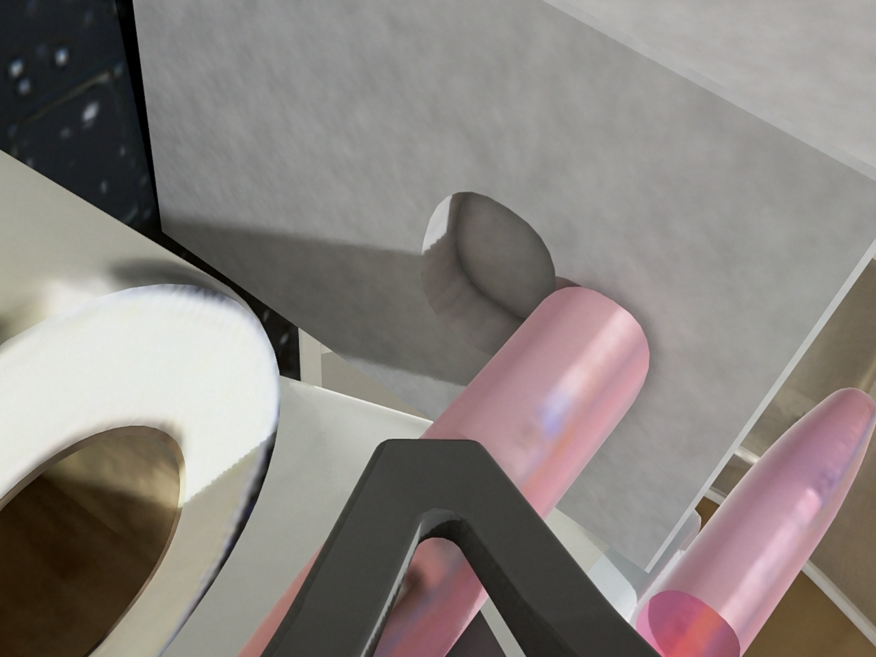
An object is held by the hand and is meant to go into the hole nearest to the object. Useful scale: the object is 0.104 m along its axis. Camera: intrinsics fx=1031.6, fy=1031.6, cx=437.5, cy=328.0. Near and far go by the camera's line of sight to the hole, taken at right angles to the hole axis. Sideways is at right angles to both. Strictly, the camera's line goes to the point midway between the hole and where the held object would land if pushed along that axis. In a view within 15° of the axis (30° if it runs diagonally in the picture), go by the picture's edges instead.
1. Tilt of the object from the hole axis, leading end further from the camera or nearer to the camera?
further
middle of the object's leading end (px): [578, 364]
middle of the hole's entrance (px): [484, 279]
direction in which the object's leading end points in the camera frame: [0.56, -0.54, 0.63]
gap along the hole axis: 3.6 mm
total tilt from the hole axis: 6°
